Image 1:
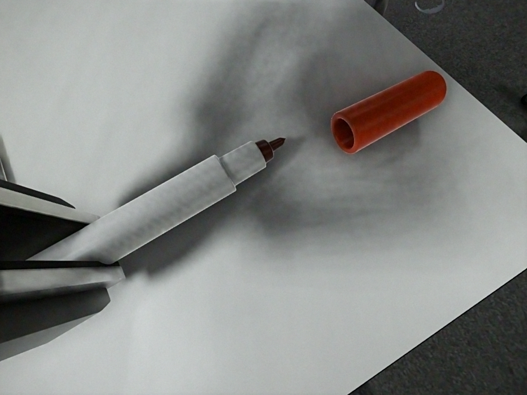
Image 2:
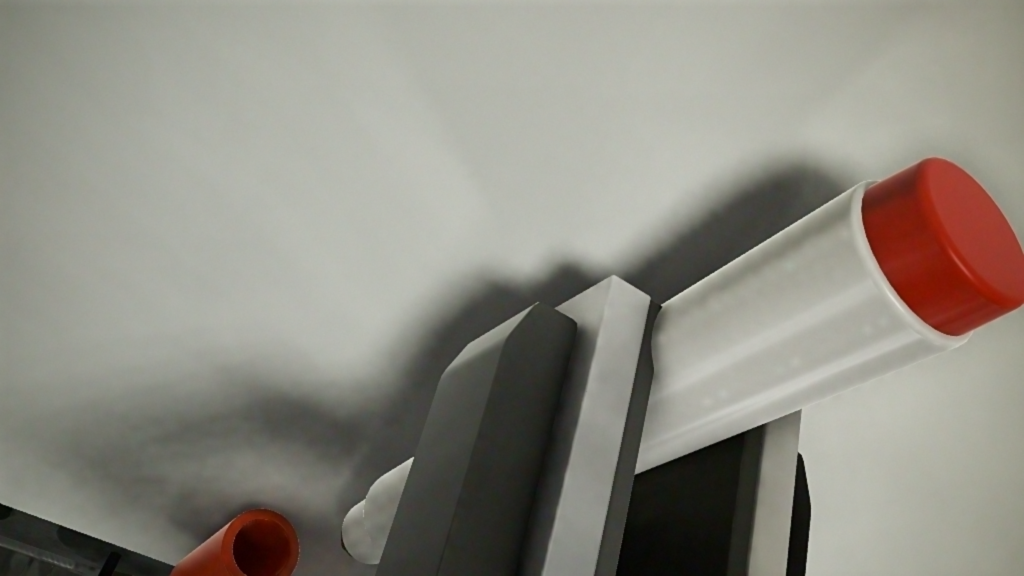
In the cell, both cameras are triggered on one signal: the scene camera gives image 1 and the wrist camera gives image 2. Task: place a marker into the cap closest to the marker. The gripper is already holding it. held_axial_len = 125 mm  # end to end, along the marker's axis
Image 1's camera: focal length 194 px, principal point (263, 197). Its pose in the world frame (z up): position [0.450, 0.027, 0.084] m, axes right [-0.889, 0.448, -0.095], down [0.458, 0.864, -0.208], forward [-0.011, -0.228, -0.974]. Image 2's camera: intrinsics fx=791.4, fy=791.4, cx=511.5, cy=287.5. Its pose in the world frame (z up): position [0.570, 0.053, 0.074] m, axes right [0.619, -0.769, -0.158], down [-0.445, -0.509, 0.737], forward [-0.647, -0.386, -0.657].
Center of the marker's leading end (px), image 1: (286, 138)
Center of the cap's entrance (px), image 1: (342, 134)
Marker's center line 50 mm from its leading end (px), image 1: (167, 206)
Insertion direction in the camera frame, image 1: [0.89, -0.46, 0.01]
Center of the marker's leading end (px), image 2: (344, 545)
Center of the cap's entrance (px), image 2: (262, 548)
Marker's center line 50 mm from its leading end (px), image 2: (476, 479)
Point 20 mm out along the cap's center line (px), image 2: (307, 522)
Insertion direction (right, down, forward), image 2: [-0.62, 0.45, 0.64]
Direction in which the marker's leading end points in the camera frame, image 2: [-0.54, 0.43, 0.73]
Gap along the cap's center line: 19 mm
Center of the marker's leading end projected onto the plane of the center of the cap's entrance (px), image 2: (298, 568)
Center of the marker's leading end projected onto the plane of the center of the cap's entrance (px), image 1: (331, 115)
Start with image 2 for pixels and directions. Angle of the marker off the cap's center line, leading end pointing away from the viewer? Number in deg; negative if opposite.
7
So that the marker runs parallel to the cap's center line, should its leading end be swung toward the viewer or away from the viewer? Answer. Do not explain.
Toward
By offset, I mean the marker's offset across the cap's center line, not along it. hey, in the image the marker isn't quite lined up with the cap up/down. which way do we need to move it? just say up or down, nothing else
up
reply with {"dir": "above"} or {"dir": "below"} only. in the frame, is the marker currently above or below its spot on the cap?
{"dir": "below"}
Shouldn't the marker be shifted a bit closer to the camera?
Yes
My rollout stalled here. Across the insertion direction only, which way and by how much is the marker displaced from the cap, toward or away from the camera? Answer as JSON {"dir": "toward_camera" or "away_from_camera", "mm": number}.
{"dir": "away_from_camera", "mm": 5}
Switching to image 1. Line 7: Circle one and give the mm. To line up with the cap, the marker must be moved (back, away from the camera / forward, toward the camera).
Forward, toward the camera, 3 mm
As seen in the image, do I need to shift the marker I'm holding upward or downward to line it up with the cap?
downward
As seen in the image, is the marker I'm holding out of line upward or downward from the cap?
upward
